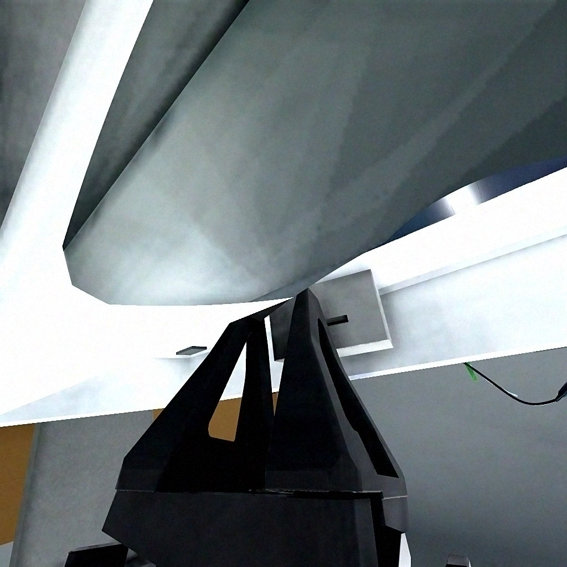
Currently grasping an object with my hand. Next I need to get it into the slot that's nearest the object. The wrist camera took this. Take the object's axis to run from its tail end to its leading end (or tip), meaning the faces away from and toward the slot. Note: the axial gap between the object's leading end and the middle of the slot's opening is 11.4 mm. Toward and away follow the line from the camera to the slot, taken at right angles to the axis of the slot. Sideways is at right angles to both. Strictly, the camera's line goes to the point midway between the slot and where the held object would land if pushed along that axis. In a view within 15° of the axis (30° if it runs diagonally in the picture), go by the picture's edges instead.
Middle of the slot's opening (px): [318, 324]
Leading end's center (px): [281, 302]
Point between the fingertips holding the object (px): [279, 299]
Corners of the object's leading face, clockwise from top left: [258, 317], [303, 283], [305, 287], [260, 321]
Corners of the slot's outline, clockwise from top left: [290, 327], [346, 314], [348, 321], [291, 333]
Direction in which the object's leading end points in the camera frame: [0.45, 0.32, 0.84]
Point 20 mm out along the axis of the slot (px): [305, 316]
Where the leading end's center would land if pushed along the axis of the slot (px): [290, 307]
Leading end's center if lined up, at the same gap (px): [311, 320]
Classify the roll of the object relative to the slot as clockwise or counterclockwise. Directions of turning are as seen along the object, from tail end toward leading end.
Counterclockwise
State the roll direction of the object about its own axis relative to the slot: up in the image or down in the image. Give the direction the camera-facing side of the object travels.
Up
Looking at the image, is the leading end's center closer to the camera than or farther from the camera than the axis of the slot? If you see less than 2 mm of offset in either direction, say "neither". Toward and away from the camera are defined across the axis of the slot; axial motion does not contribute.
Farther
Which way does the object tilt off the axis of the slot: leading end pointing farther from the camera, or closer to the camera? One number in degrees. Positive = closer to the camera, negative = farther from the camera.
3.7
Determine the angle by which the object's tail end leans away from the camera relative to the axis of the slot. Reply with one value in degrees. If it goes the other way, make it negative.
3.7
